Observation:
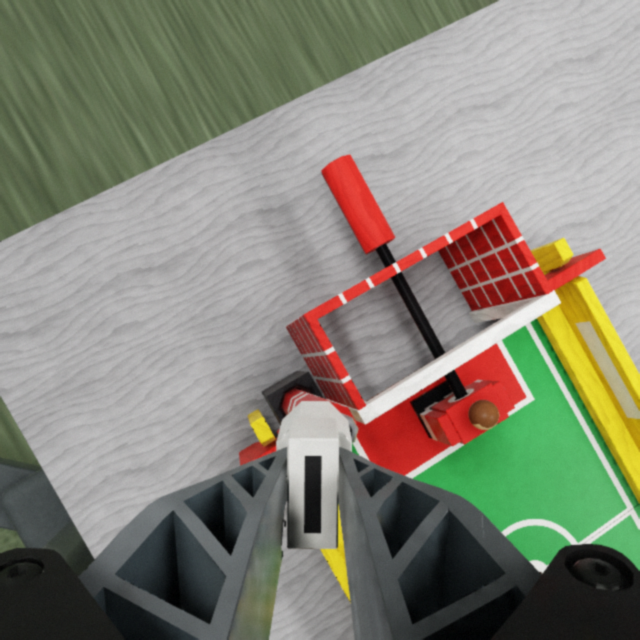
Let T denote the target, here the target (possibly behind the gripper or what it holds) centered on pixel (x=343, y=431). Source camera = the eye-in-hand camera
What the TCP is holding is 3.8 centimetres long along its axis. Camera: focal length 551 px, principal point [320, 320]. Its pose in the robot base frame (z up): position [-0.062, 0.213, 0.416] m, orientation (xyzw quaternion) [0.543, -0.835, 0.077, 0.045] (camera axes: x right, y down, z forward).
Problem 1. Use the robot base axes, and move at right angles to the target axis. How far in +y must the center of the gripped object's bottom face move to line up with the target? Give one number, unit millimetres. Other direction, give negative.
-6.9
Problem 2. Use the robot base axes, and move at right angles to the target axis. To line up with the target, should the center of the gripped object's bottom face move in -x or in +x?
-x
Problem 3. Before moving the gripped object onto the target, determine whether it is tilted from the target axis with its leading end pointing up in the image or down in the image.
up
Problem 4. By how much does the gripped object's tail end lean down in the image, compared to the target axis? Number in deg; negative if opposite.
9
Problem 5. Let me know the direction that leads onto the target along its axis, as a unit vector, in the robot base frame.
[0.00, 0.00, -1.00]
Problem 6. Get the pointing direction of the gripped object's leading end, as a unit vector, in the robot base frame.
[0.08, -0.21, -0.97]
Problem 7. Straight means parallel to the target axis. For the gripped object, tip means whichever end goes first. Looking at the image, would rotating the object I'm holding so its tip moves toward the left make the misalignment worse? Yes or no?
No
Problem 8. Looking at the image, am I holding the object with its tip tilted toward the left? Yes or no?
No
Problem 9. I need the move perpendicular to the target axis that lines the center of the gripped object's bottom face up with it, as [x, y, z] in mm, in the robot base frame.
[-3.2, -6.9, 0.0]
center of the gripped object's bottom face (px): [315, 433]
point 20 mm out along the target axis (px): [362, 443]
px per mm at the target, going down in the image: 4.1
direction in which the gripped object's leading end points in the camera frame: [0.00, -0.08, 1.00]
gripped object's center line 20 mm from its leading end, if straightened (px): [329, 444]
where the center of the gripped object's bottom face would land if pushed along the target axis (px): [313, 432]
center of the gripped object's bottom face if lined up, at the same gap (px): [345, 432]
